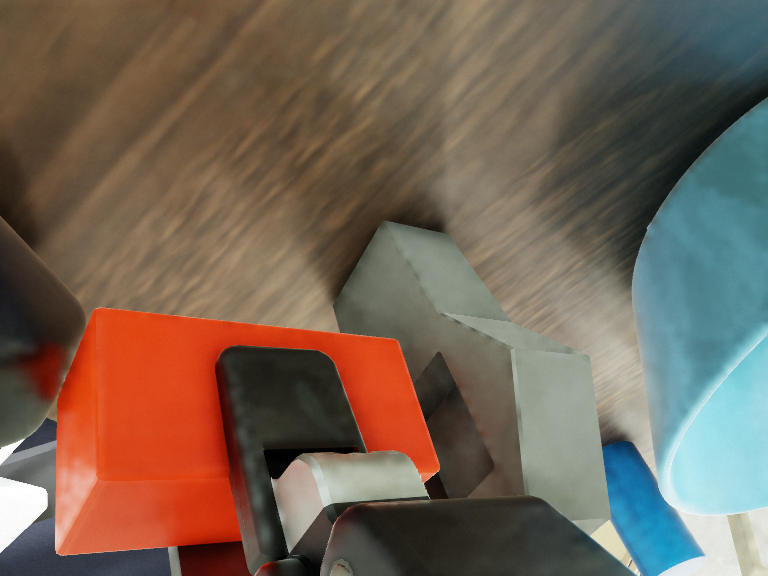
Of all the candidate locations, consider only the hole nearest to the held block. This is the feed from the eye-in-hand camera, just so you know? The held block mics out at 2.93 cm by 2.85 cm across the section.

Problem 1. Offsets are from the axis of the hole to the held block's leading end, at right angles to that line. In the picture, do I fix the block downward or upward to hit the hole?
Fix it downward in the picture.
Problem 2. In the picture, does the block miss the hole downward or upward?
It misses upward in the picture.
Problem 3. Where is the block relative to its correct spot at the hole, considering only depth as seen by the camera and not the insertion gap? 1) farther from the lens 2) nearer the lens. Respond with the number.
2
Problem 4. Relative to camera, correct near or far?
Far
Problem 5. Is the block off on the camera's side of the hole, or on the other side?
the camera's side
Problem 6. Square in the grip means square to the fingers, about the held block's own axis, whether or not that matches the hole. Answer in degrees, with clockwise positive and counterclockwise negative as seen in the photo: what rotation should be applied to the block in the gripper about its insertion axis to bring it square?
-7°
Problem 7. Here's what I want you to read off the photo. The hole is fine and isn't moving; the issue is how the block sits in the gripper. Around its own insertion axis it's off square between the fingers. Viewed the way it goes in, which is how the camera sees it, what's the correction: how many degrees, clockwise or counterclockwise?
7 degrees counterclockwise
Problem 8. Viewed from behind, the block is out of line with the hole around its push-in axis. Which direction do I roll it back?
Counterclockwise
